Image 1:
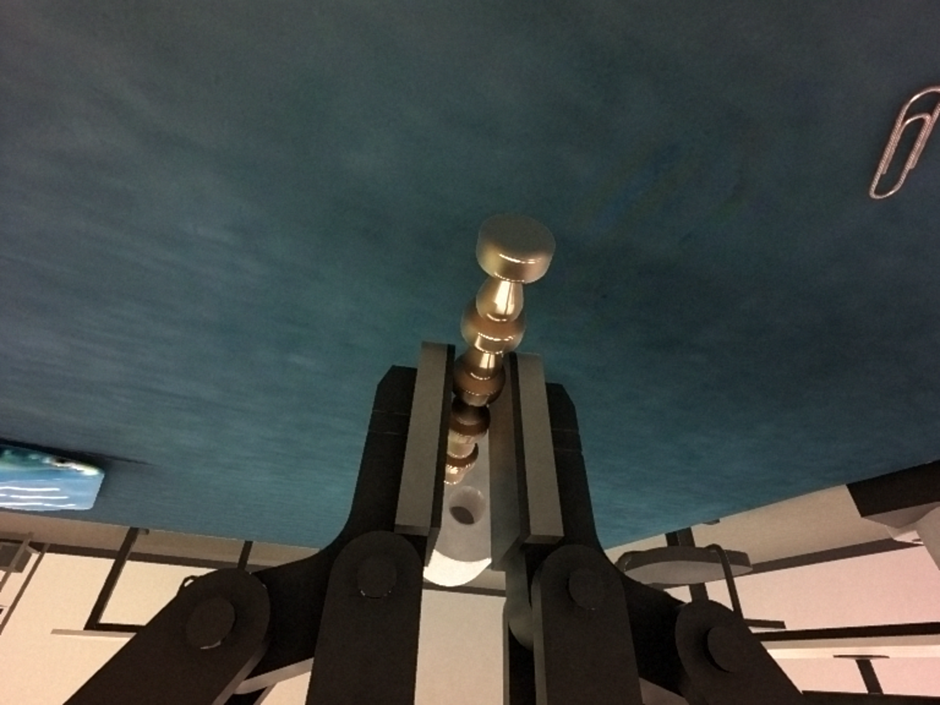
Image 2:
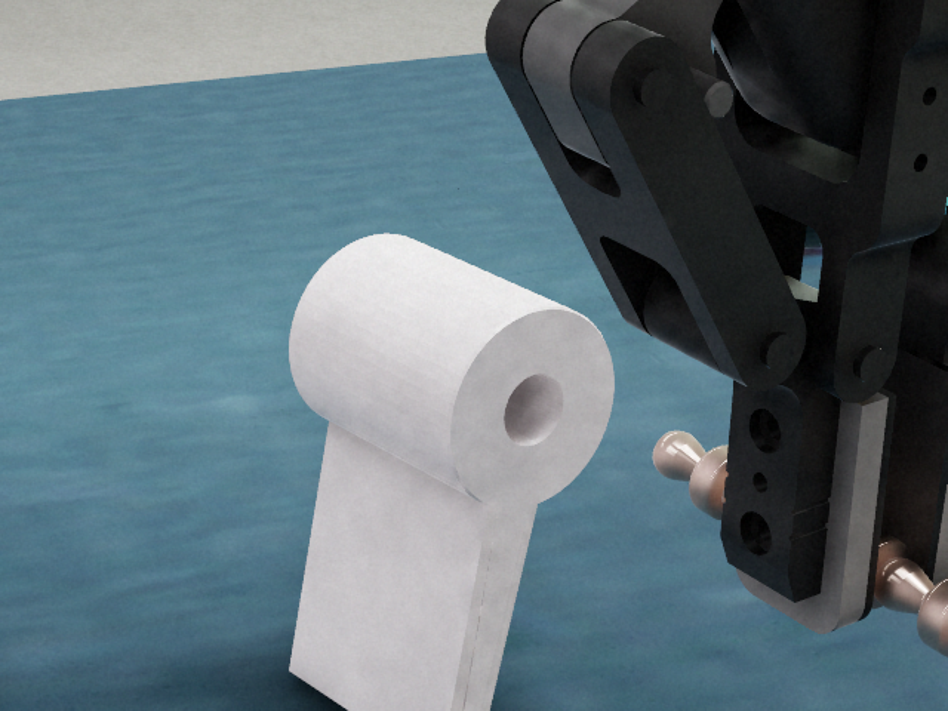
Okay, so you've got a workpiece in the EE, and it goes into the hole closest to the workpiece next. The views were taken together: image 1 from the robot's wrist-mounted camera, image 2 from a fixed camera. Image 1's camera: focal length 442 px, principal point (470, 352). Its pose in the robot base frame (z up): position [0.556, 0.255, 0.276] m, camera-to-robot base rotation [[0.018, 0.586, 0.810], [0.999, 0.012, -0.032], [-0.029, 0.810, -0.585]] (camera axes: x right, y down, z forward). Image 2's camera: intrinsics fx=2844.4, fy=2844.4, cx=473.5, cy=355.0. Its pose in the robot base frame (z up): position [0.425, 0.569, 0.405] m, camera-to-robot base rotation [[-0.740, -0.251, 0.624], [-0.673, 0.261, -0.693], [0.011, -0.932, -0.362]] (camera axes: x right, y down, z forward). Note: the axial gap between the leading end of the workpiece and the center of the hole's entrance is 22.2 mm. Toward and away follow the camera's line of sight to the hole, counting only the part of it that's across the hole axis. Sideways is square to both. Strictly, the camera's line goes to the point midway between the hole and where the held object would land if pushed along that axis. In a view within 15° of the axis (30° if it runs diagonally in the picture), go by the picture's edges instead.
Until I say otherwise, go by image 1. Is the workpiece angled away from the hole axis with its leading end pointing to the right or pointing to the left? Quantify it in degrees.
Right, 2°
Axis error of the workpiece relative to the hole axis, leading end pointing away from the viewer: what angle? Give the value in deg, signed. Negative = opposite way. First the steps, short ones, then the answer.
If it were straight, the workpiece would be seen about 21° from end-on
It's seen about 25° from end-on
Its rear end leans 25 - 21 = 4° away from the viewer, so its leading end points toward the viewer
Final answer: -4
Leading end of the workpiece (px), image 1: (449, 474)
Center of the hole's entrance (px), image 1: (467, 504)
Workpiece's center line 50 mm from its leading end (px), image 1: (481, 364)
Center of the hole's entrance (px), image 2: (534, 410)
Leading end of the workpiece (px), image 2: (665, 448)
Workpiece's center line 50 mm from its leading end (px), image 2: (895, 582)
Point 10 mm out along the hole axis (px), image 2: (573, 429)
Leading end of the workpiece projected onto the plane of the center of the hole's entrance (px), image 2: (574, 404)
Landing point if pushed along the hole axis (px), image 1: (441, 499)
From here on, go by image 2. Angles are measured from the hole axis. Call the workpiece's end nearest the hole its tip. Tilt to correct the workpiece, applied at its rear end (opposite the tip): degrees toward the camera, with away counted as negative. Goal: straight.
2°
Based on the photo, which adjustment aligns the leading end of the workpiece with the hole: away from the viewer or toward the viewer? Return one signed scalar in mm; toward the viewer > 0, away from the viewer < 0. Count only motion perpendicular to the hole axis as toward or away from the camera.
7.7
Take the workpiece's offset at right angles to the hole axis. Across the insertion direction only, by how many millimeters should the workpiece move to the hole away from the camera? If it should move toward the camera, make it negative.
-7.7 mm
